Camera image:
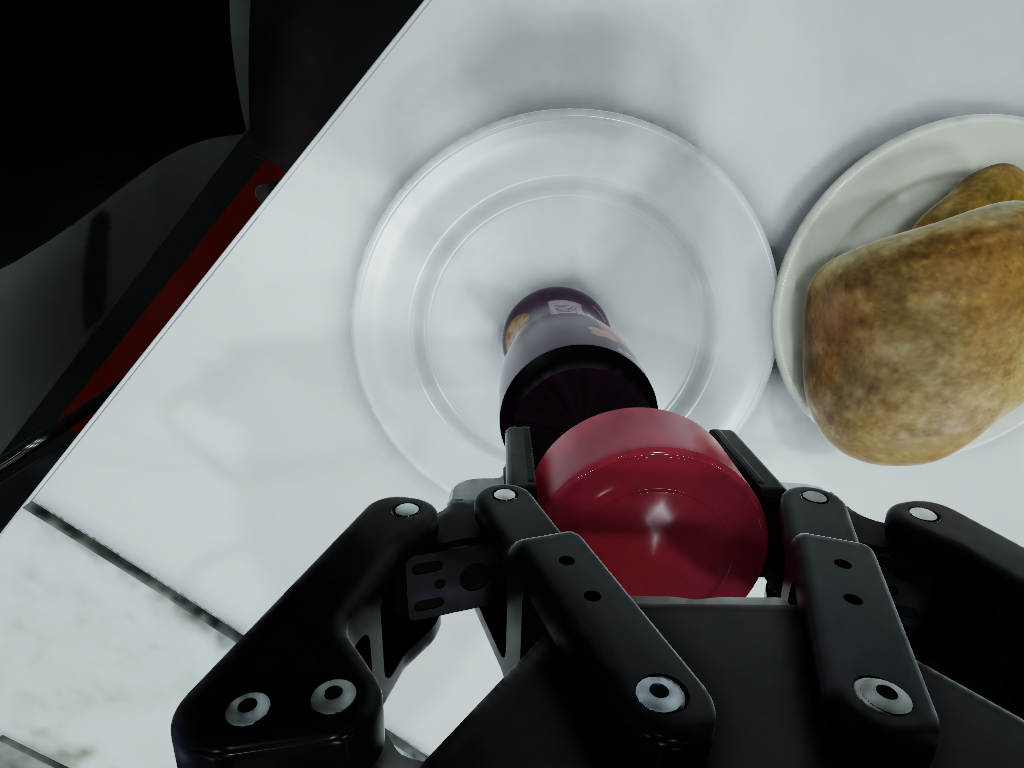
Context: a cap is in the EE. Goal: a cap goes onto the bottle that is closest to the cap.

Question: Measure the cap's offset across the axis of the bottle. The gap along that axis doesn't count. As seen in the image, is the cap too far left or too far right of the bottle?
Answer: Too far right
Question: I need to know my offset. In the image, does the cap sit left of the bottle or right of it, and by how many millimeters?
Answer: Right of it, 7 mm
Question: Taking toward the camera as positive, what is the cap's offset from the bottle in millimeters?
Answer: -4 mm
